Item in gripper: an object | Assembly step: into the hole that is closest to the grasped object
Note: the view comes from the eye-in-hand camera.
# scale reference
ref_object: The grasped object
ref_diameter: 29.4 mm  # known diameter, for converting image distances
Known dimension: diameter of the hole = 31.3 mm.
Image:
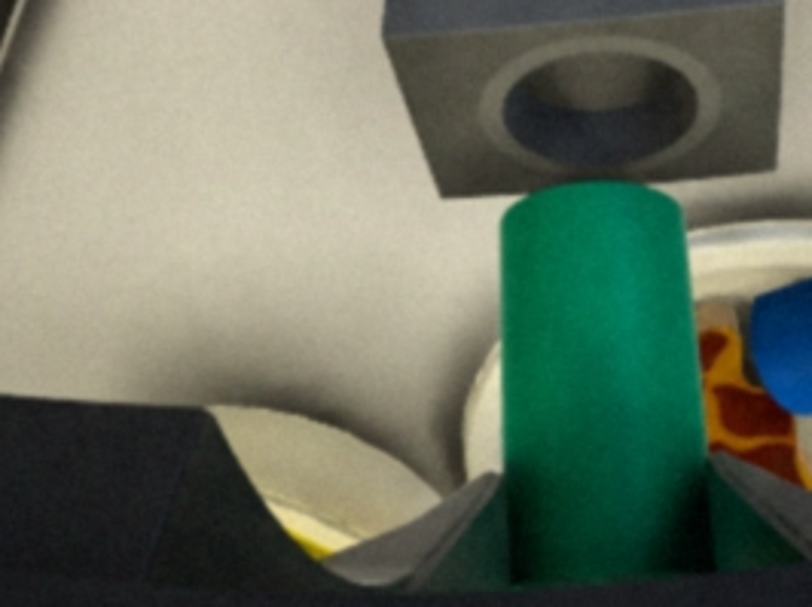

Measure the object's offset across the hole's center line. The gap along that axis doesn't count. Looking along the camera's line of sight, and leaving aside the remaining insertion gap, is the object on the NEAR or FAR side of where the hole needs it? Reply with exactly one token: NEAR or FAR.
FAR
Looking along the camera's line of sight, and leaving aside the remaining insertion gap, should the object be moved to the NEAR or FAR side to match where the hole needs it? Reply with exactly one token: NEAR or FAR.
NEAR
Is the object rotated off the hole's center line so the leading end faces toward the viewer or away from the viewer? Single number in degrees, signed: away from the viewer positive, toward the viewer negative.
-5
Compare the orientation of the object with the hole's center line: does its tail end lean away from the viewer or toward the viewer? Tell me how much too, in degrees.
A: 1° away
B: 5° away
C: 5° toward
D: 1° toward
B
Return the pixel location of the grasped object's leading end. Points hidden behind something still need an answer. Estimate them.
[591, 221]
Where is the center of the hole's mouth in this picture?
[600, 112]
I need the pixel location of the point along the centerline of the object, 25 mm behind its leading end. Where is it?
[600, 368]
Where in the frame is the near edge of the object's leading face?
[589, 179]
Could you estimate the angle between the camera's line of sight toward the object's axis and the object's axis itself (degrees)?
64
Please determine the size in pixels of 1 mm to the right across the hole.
6.3
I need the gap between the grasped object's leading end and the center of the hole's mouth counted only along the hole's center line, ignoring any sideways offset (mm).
13.9
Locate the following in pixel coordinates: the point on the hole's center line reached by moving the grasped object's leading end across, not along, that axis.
[604, 185]
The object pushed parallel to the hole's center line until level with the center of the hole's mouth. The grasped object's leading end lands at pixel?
[588, 150]
